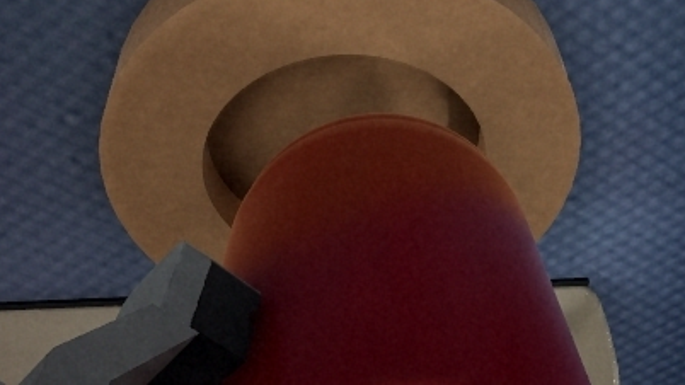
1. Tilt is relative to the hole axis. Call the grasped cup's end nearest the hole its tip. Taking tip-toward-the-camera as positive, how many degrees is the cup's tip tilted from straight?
-15 degrees
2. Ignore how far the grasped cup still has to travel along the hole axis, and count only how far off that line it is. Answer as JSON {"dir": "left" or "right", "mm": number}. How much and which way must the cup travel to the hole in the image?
{"dir": "left", "mm": 7}
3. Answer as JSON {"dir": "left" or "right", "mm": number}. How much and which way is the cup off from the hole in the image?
{"dir": "right", "mm": 7}
